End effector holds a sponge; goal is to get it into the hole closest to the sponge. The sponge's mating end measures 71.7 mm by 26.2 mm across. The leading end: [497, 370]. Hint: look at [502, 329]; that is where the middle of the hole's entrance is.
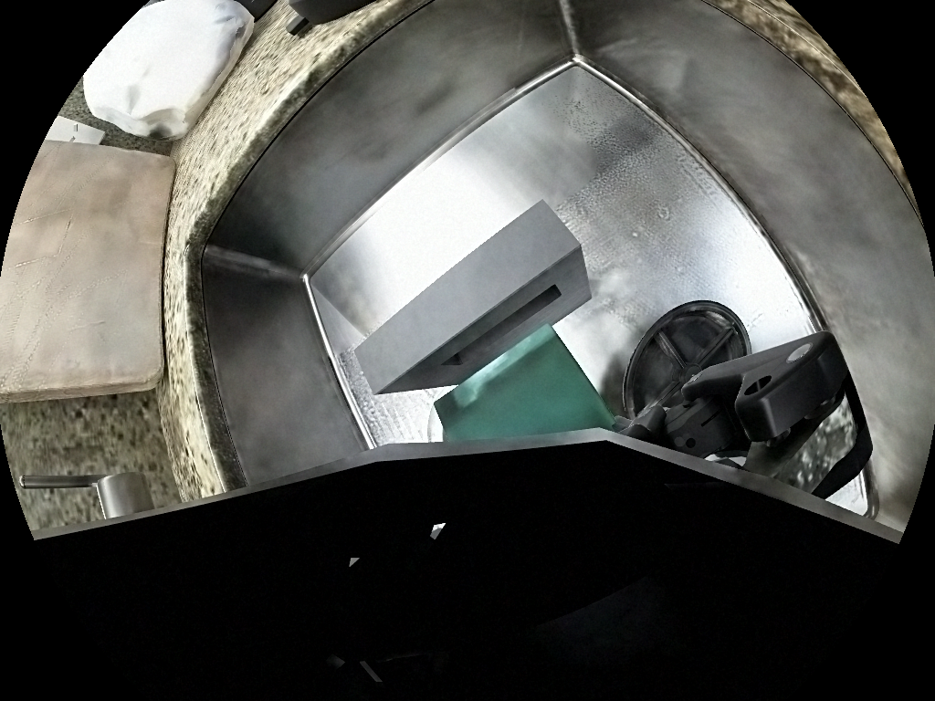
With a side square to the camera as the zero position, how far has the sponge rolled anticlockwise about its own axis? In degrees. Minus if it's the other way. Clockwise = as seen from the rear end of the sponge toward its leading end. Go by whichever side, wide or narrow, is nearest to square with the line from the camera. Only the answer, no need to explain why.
+14
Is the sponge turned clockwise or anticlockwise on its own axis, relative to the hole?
Clockwise
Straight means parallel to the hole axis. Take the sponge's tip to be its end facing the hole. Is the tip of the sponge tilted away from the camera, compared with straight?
Yes
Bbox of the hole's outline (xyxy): [439, 283, 562, 365]
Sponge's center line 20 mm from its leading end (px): [515, 402]
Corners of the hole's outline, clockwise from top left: [439, 365], [555, 283], [562, 295], [460, 365]
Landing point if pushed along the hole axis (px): [480, 342]
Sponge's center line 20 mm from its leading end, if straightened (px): [517, 404]
